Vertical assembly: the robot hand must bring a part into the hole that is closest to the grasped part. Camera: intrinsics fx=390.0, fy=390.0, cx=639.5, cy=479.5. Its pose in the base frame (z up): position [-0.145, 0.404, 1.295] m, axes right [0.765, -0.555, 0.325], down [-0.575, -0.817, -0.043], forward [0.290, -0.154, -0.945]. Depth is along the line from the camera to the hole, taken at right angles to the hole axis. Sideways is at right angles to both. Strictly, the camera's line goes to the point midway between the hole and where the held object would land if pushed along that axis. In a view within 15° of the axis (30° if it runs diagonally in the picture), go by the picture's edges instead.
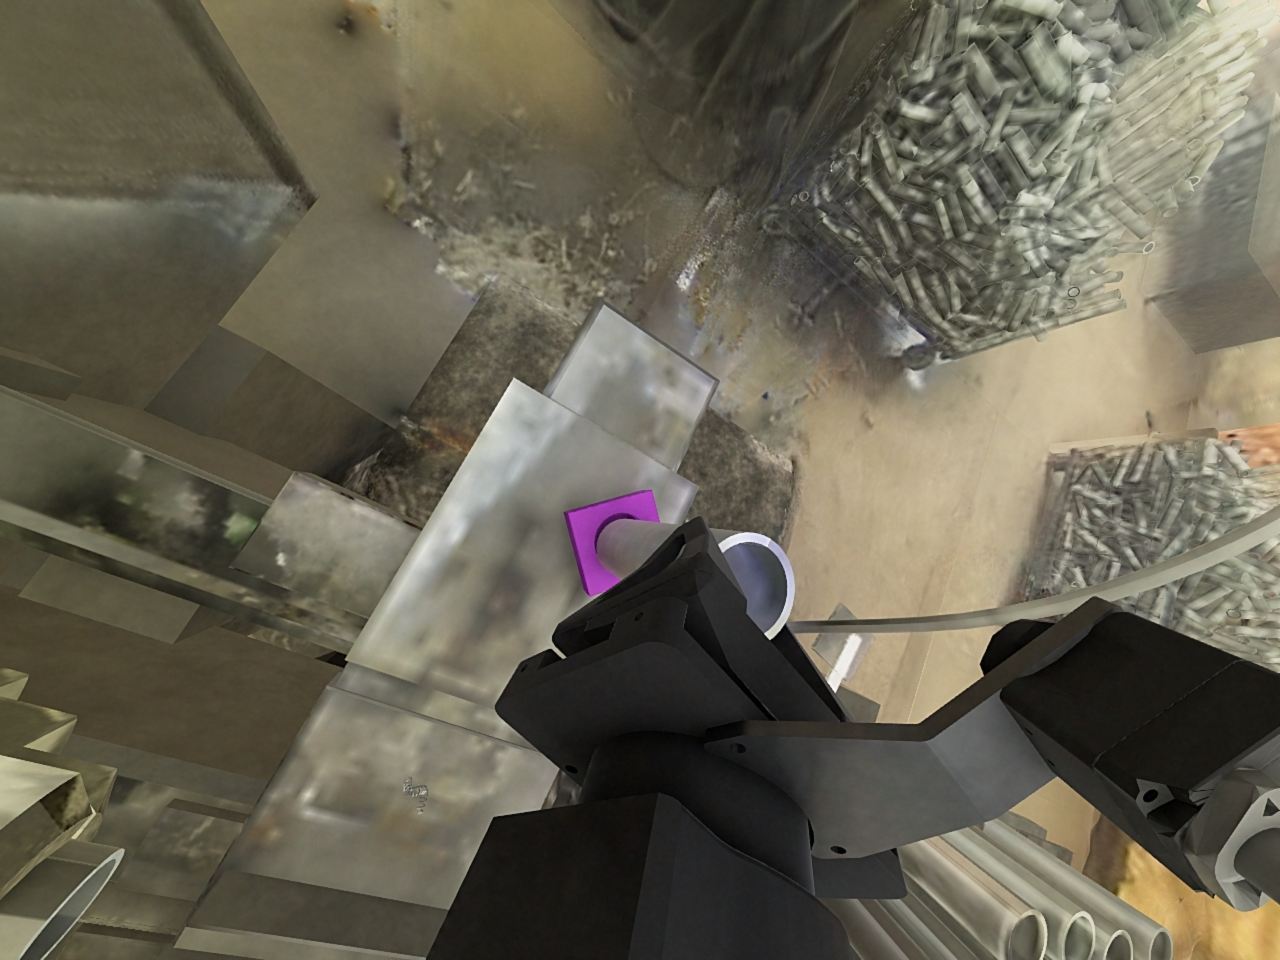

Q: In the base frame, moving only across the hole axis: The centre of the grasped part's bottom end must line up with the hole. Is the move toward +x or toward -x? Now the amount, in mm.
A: +x, 2 mm
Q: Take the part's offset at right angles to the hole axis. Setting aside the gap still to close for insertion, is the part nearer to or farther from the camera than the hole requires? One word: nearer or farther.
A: farther
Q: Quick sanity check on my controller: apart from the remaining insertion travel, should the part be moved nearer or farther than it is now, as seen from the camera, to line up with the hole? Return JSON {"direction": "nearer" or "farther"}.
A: {"direction": "nearer"}
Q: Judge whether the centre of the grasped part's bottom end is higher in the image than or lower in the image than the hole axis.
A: Lower
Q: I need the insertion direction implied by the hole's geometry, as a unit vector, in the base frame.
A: [0.00, 0.00, -1.00]
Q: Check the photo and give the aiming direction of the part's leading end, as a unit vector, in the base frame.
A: [-0.02, -0.01, -1.00]
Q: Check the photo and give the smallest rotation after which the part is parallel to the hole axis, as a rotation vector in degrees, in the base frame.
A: [0, -1, 0]
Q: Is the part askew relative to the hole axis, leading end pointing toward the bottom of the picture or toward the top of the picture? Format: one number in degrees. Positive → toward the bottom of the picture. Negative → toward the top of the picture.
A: 1.1
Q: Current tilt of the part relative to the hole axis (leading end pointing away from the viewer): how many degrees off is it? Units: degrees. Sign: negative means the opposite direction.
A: -0.1
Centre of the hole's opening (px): (622, 541)
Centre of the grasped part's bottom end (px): (624, 547)
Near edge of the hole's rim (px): (596, 531)
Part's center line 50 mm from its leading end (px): (646, 554)
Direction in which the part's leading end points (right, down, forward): [-0.33, 0.06, 0.94]
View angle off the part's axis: 18.2°
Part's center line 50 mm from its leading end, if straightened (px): (645, 556)
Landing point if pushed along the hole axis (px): (623, 546)
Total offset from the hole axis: 4 mm
